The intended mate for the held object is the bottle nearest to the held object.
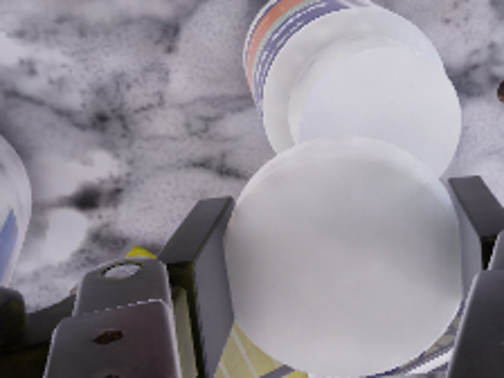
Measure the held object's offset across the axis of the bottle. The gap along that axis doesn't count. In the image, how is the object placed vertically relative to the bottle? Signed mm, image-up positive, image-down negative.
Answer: -14 mm

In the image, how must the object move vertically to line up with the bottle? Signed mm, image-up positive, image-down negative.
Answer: +14 mm

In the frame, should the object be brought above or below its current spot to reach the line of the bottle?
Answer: Above

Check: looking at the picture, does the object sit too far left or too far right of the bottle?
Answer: Too far left

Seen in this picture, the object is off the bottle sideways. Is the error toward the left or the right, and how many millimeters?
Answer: Toward the left, 16 mm

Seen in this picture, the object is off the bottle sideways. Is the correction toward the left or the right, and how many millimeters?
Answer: Toward the right, 16 mm

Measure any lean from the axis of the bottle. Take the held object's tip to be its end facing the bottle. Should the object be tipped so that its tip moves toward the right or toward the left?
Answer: Its tip should move toward the left.

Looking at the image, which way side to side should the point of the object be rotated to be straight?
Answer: Left
